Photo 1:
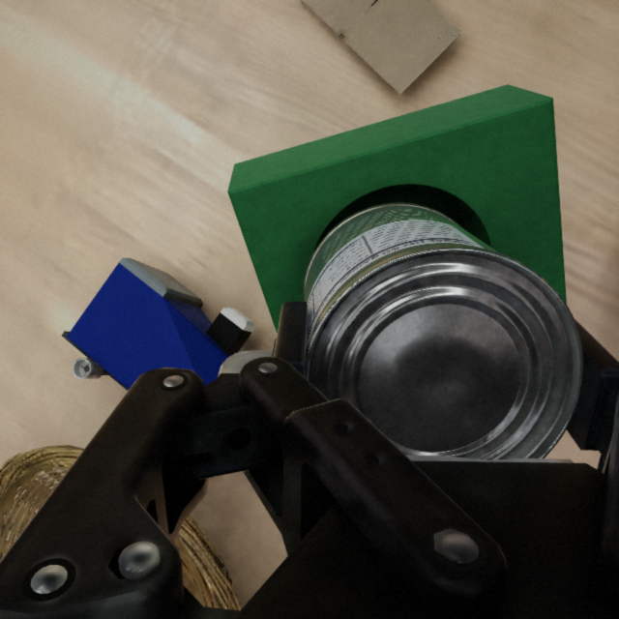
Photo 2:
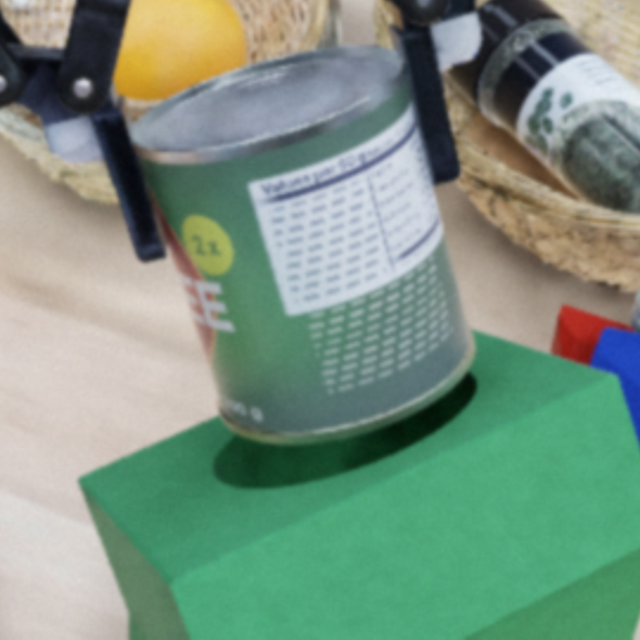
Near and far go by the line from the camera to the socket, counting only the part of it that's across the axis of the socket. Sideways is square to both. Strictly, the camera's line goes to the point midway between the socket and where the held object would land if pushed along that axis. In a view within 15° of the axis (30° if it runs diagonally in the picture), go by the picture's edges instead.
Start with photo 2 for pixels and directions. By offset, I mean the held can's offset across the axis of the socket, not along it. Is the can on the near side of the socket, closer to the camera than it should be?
No

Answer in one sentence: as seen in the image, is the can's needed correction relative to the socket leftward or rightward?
Its needed correction is leftward.

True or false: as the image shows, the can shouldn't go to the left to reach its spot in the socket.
False

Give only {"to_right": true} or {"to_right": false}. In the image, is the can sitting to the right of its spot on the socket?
{"to_right": true}

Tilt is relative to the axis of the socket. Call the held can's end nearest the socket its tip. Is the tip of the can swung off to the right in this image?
No.

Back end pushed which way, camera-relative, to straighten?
Away from the camera.
